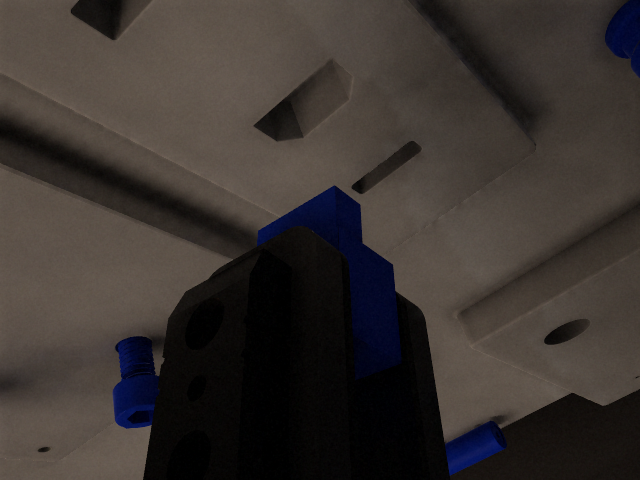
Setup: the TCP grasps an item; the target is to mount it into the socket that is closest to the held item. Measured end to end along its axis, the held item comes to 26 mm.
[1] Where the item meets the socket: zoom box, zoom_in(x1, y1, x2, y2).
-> zoom_in(120, 0, 430, 310)
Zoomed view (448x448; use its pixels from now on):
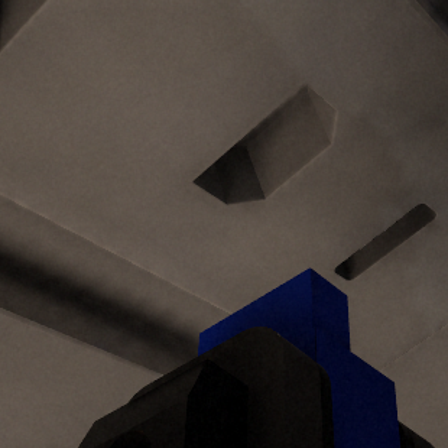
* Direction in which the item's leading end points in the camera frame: [0.00, -0.80, 0.60]
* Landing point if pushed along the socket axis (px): [228, 175]
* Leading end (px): [277, 319]

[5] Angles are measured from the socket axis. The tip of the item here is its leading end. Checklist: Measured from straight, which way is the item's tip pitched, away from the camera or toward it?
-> The tip is pitched 4° away from the camera.

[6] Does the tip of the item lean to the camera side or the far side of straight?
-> It leans to the far side, by 4°.

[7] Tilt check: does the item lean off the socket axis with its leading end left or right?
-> Right
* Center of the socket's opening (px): [273, 154]
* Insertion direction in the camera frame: [-0.27, -0.78, 0.57]
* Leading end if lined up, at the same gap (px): [329, 297]
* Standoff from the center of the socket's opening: 2.4 cm
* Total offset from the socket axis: 0.6 cm
